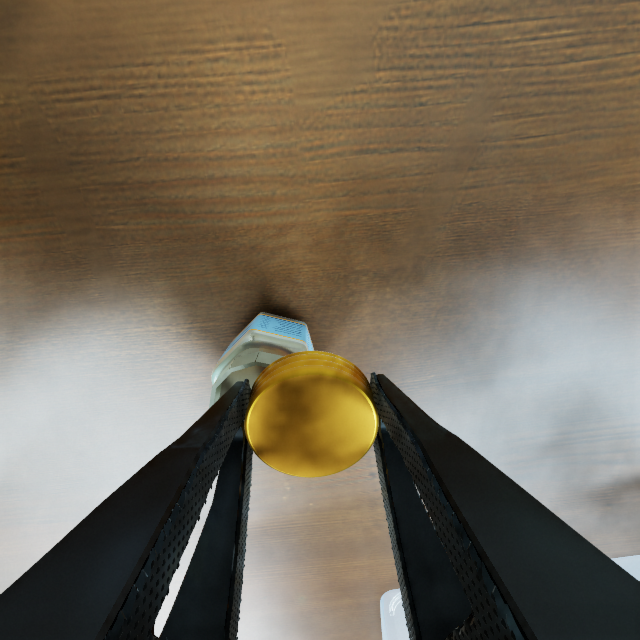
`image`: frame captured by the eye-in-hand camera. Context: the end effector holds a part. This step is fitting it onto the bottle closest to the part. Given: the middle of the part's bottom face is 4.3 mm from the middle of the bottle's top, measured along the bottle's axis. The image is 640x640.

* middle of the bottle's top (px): (260, 407)
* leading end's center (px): (311, 405)
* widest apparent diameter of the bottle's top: 101 px
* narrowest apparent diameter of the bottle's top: 85 px
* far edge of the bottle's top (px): (255, 447)
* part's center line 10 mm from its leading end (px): (312, 426)
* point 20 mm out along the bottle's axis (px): (248, 450)
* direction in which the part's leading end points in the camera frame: [-0.04, -0.35, 0.93]
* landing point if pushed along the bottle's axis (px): (311, 397)
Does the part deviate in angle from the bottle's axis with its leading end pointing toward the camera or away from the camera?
toward
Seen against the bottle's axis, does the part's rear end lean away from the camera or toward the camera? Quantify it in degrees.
3° away
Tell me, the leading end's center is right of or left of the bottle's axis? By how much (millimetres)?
17.3 mm right
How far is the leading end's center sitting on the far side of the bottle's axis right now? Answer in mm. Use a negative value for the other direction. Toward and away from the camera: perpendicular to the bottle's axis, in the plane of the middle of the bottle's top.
-6.2
